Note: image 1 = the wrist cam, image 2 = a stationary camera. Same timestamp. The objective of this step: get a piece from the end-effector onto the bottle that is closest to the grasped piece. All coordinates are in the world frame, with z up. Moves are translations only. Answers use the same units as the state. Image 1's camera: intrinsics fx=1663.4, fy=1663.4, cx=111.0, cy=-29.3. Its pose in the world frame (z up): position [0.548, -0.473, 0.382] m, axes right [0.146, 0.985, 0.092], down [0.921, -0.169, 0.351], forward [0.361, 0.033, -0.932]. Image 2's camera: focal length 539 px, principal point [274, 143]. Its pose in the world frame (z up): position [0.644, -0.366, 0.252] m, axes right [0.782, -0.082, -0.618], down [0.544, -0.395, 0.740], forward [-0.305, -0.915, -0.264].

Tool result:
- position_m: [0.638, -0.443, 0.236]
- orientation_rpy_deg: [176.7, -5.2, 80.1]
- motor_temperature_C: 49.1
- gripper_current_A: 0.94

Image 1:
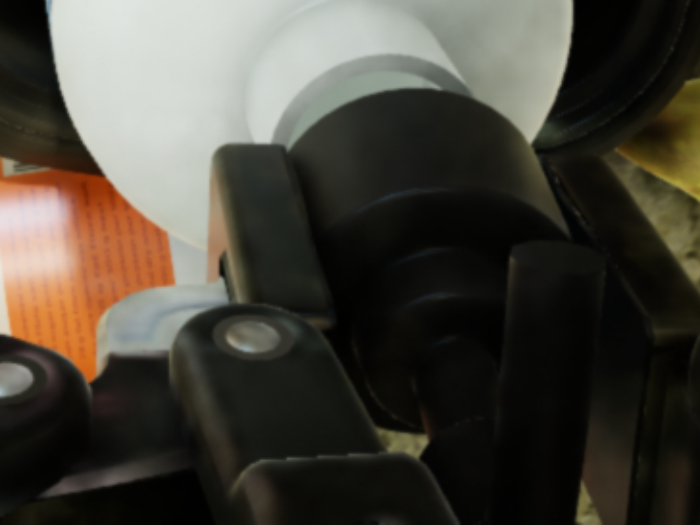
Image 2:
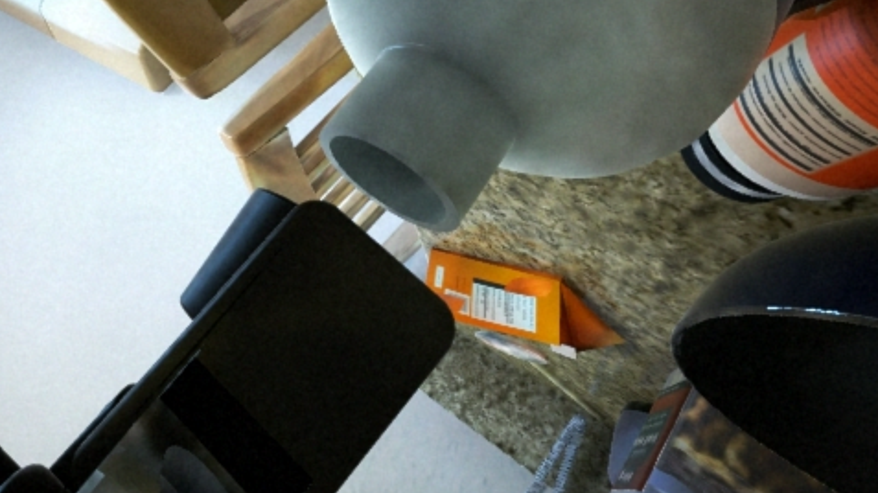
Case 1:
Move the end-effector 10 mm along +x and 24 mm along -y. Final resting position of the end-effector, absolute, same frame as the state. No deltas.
[0.648, -0.467, 0.236]
